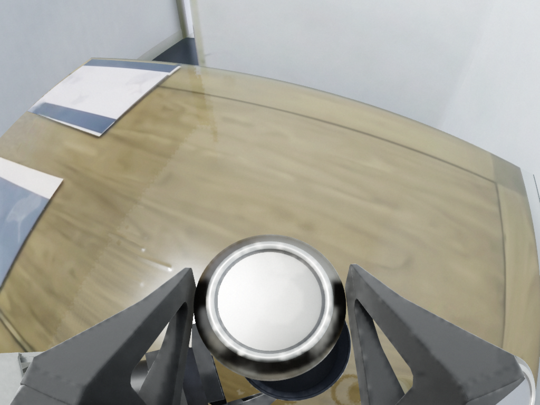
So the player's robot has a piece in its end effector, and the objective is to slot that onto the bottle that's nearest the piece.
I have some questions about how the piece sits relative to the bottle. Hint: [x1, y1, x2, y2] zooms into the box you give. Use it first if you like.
[150, 140, 410, 400]
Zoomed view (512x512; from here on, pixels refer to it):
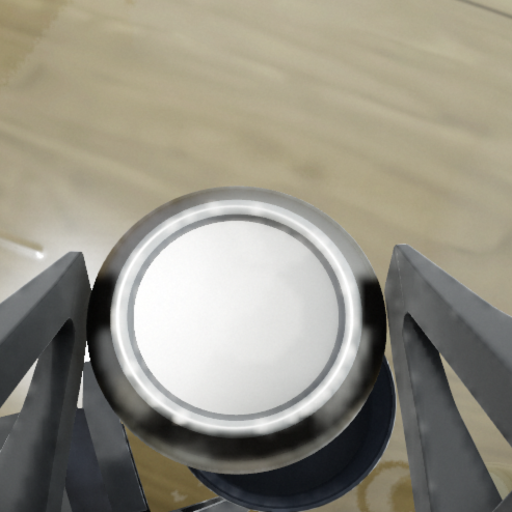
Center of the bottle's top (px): x=283, y=401
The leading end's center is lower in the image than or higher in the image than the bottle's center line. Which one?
Higher
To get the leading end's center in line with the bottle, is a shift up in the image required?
No
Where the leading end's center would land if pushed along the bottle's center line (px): x=236, y=350
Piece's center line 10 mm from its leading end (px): x=236, y=316
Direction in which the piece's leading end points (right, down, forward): [0.01, 0.57, 0.82]
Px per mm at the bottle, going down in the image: 3.8
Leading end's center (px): x=236, y=327
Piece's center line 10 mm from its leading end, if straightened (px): x=236, y=315
